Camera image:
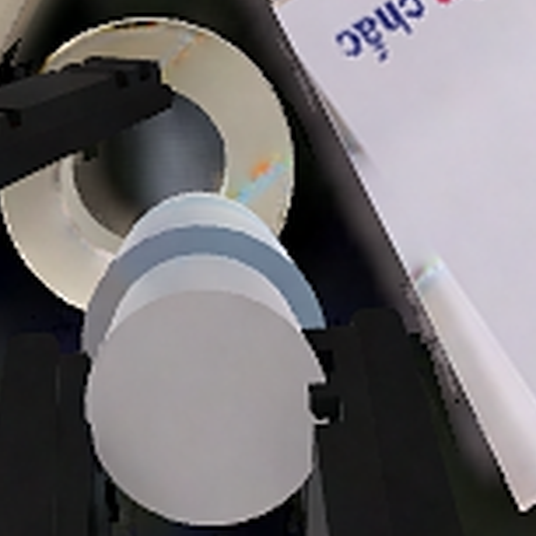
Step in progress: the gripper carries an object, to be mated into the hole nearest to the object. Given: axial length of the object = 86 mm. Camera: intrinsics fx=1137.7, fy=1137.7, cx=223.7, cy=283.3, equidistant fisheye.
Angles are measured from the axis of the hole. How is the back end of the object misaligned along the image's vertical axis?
Tilted up

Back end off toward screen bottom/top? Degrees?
Toward screen top, 5°

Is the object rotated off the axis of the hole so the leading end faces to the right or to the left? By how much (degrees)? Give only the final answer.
0 deg

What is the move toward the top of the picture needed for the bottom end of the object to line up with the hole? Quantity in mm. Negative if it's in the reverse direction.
10.7

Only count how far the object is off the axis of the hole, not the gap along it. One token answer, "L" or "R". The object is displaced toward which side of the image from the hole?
R

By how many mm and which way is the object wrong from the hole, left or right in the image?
8.8 mm right

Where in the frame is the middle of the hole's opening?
[144, 173]

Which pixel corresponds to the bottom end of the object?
[201, 266]

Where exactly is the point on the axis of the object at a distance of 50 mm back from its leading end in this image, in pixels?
[203, 323]

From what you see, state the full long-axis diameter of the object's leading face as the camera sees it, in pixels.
150 px

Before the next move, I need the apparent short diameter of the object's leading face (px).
144 px

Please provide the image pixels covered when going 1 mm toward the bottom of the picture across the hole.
6.3

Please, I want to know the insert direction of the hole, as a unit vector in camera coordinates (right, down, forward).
[-0.03, -0.22, 0.97]

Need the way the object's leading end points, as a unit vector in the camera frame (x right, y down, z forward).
[-0.02, -0.13, 0.99]

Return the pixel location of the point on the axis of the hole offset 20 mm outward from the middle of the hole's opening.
[138, 191]

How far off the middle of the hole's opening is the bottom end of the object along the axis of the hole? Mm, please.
Unclear when looking along the axis: probably 10 to 28 mm. A look from the side would settle it.

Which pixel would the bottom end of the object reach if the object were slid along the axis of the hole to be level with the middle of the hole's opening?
[200, 240]

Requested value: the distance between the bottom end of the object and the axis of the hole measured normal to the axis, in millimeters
13.9 mm
